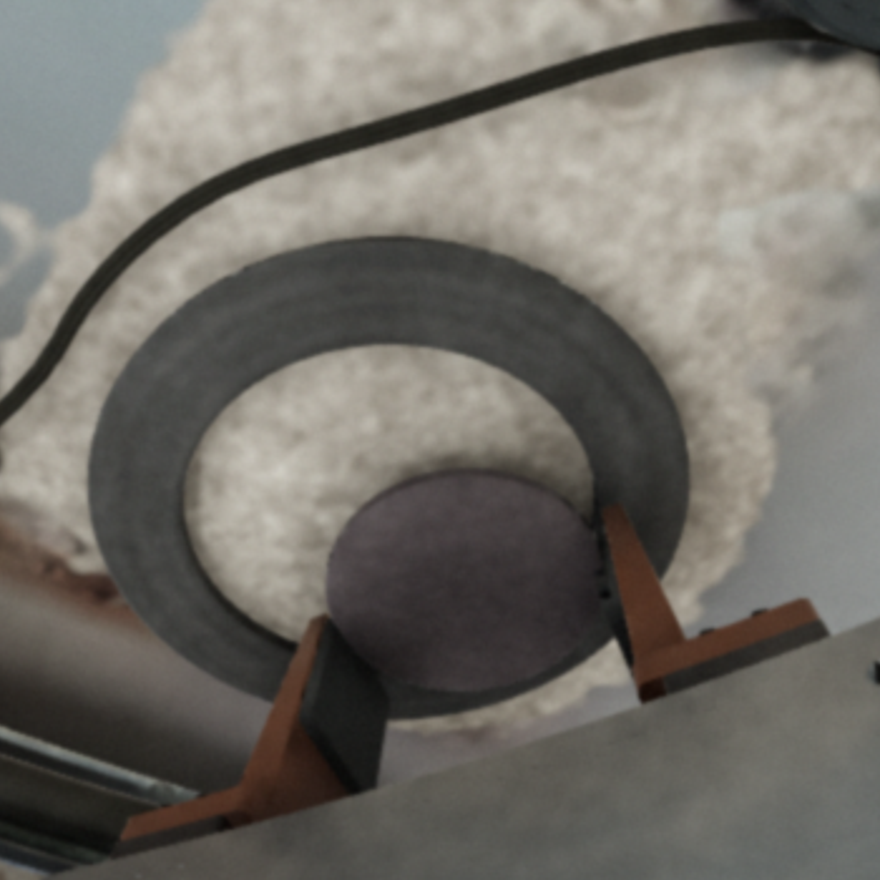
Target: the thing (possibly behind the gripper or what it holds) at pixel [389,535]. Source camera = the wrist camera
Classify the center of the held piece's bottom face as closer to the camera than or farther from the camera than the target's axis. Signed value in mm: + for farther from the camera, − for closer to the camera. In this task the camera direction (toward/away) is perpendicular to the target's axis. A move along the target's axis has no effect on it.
+10.9

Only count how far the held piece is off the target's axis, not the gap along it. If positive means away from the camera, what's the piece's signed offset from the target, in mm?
+10.9 mm

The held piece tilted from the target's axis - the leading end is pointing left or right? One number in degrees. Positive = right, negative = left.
+2

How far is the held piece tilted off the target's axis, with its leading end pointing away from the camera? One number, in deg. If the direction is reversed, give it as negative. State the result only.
+3

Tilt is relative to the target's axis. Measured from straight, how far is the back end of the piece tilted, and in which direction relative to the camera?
3°, toward the camera
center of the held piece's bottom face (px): (465, 581)
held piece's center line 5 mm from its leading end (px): (466, 597)
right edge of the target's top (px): (685, 517)
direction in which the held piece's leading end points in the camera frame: [-0.03, -0.61, 0.79]
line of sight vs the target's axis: 40°
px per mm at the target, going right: 4.9
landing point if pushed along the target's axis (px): (464, 570)
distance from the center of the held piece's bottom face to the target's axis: 18.6 mm
